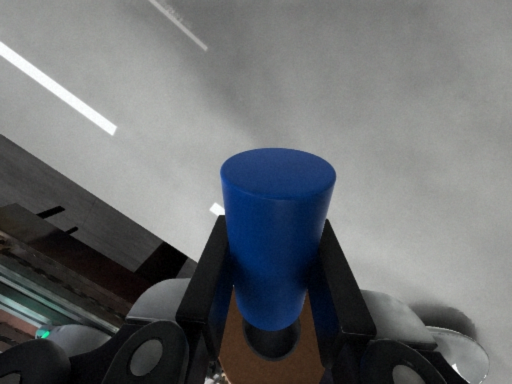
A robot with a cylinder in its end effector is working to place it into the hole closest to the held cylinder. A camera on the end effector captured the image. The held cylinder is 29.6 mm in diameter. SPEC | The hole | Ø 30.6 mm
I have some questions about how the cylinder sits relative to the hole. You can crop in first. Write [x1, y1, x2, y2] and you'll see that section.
[120, 74, 430, 384]
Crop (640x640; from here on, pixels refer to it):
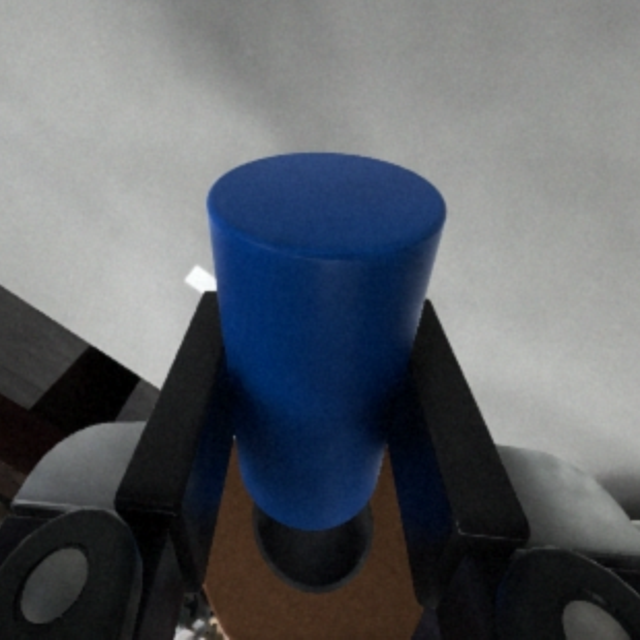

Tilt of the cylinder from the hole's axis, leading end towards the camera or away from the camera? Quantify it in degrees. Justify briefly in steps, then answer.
Leading end at (307, 449)
50 mm back along its center line: (319, 256)
If it were straight, that would be at (325, 269)
The difference has a component of 12.3 px away from the camera
At about 4.48 px/mm, that's 12.3 / 4.48 = 2.7 mm
Its rear end leans asin(2.7 / 50) = 3° that way, so its leading end points towards the camera
Answer: towards, 3°

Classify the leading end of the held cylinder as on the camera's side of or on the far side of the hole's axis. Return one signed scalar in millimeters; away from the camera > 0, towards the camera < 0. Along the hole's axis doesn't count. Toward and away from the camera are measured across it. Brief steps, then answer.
Leading end at (307, 449), hole at (312, 513)
Gap along the axis ≈ 38.3 mm
Pushed straight in, it lands at (301, 518)
Its miss has a component of 7.7 px towards the camera
Scale that way ≈ 4.22 px/mm
Offset = 7.7 / 4.22 = 1.8 mm
Answer: -1.8
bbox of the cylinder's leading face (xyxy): [238, 389, 378, 532]
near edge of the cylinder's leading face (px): (296, 530)
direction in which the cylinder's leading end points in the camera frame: [0.01, 0.84, 0.53]
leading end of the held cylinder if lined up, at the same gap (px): (322, 444)
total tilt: 3°
